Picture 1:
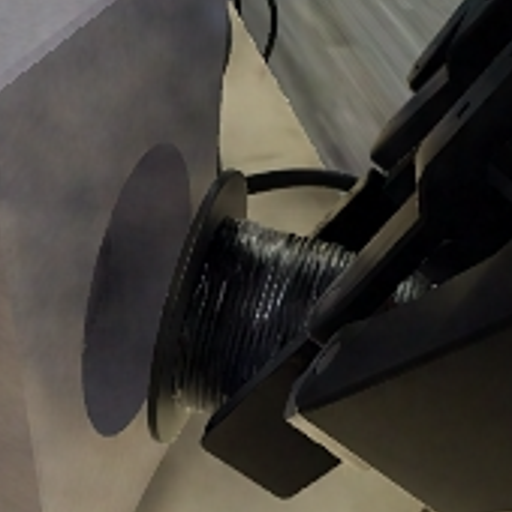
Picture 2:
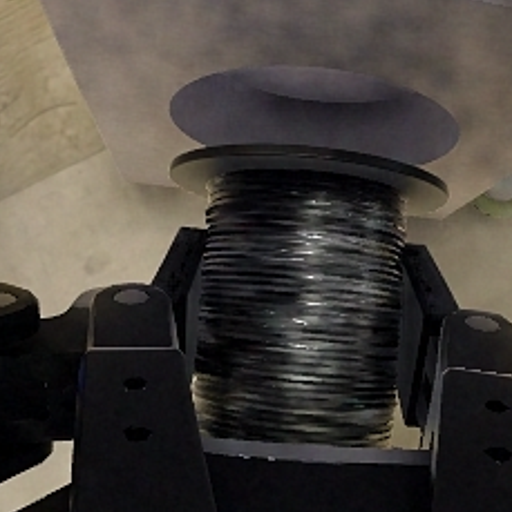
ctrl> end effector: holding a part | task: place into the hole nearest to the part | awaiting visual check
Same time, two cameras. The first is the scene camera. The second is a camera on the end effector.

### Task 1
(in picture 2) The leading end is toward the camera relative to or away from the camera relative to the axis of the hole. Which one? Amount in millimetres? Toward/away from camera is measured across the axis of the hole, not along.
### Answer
0 mm
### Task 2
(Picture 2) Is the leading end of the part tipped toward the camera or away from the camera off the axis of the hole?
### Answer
Toward
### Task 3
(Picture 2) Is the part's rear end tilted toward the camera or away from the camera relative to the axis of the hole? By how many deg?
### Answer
Away, 3 deg
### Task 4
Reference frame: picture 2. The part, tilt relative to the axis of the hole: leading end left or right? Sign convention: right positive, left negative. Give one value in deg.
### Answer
0
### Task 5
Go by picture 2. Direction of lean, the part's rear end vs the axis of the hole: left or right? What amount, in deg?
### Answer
0 deg
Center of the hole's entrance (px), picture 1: (143, 296)
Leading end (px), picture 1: (195, 310)
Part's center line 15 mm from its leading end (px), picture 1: (267, 332)
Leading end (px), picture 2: (309, 183)
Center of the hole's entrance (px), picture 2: (313, 130)
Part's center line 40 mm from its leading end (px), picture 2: (291, 386)
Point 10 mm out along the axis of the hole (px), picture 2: (308, 177)
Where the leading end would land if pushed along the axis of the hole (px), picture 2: (314, 131)
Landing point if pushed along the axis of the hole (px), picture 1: (143, 297)
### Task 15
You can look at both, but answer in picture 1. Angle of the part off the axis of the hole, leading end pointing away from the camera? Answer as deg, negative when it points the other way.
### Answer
-2
